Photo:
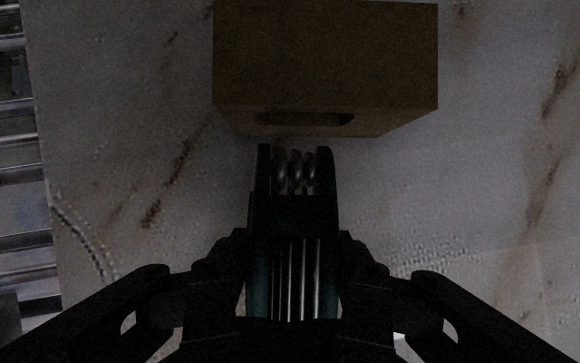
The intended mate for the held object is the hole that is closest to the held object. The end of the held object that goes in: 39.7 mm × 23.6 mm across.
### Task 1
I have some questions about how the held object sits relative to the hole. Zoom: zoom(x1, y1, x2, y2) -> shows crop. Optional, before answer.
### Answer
zoom(140, 80, 410, 350)
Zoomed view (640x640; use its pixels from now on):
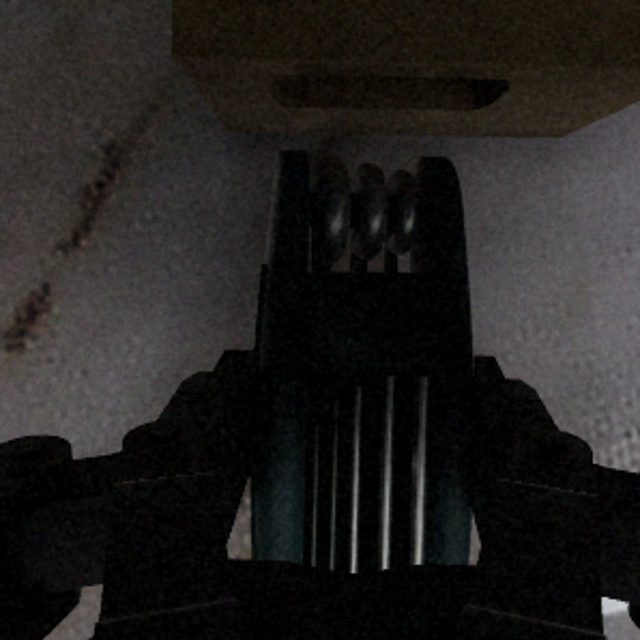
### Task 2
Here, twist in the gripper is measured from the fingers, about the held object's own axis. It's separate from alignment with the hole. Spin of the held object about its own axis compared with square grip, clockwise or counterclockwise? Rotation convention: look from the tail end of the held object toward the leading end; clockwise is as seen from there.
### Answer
Clockwise
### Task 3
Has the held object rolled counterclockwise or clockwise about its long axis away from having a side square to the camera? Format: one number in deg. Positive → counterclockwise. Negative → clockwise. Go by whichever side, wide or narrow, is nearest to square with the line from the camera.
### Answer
-12
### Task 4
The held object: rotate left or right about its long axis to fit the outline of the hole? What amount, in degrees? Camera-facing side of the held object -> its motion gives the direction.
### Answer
Left, 8 degrees
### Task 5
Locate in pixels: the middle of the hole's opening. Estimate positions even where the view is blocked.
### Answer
(387, 94)
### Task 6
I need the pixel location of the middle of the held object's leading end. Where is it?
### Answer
(364, 154)
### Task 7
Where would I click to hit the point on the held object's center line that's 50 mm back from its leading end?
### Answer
(360, 406)
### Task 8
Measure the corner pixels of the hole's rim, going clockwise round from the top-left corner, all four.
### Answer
(266, 73), (521, 79), (483, 111), (275, 106)
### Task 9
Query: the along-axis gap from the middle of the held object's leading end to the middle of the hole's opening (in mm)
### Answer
11.9 mm
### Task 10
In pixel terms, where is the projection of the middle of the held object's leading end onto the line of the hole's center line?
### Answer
(386, 154)
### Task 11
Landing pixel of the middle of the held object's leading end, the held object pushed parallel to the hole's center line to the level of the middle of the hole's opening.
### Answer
(365, 94)
